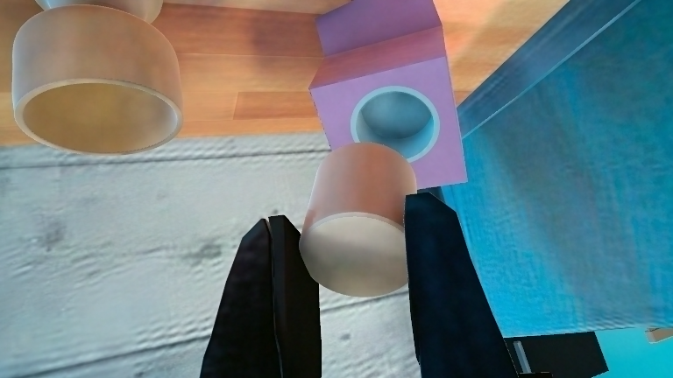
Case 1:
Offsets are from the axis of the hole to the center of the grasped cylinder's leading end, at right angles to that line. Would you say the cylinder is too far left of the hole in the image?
Yes

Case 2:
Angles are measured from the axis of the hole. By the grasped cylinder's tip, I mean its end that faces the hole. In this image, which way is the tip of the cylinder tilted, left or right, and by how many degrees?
Left, 3.1 degrees

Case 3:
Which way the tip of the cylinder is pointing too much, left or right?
It points too much to the left.

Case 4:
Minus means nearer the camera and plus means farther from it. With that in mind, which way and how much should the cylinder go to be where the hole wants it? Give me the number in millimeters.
+6 mm

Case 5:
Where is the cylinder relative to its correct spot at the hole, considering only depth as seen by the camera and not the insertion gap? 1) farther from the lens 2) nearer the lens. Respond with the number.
2

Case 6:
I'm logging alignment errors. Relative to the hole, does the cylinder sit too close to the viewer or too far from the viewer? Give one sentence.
It sits too close to the viewer.
